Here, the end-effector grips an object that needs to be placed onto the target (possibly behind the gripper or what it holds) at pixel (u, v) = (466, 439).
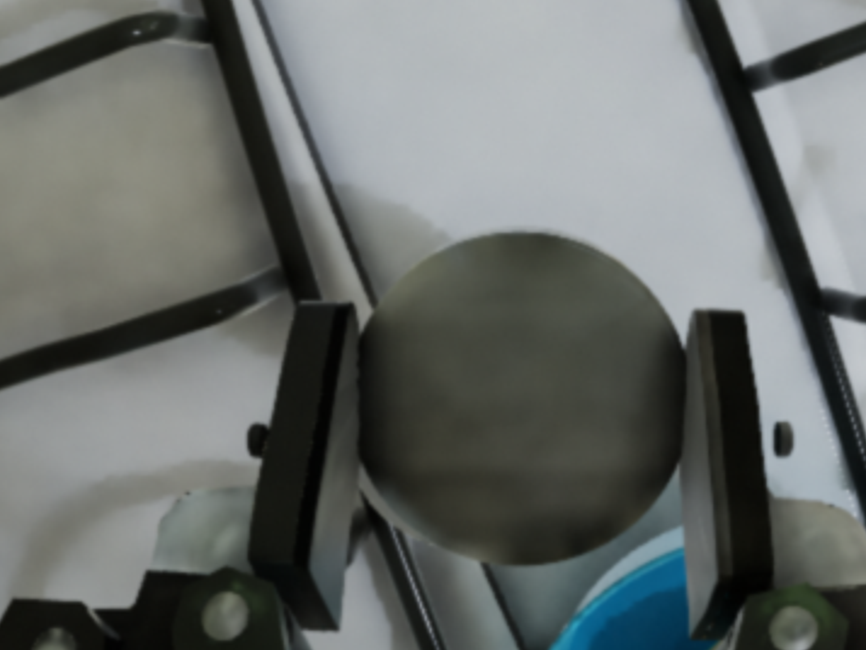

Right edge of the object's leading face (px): (678, 383)
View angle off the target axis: 16.1°
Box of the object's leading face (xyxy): [362, 225, 678, 533]
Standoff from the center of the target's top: 14 mm
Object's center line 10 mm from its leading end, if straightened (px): (520, 401)
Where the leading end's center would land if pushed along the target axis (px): (520, 363)
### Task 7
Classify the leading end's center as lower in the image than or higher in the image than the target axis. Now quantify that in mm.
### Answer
Higher, 12 mm
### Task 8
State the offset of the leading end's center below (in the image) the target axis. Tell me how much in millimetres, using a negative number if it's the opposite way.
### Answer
-12
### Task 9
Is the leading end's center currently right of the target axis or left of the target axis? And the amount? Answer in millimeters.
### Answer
Right, 8 mm
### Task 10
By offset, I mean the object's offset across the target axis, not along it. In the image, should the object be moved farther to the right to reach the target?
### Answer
No
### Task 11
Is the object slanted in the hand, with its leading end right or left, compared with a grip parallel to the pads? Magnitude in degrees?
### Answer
Left, 1.0°
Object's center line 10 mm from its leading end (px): (519, 400)
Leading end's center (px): (520, 384)
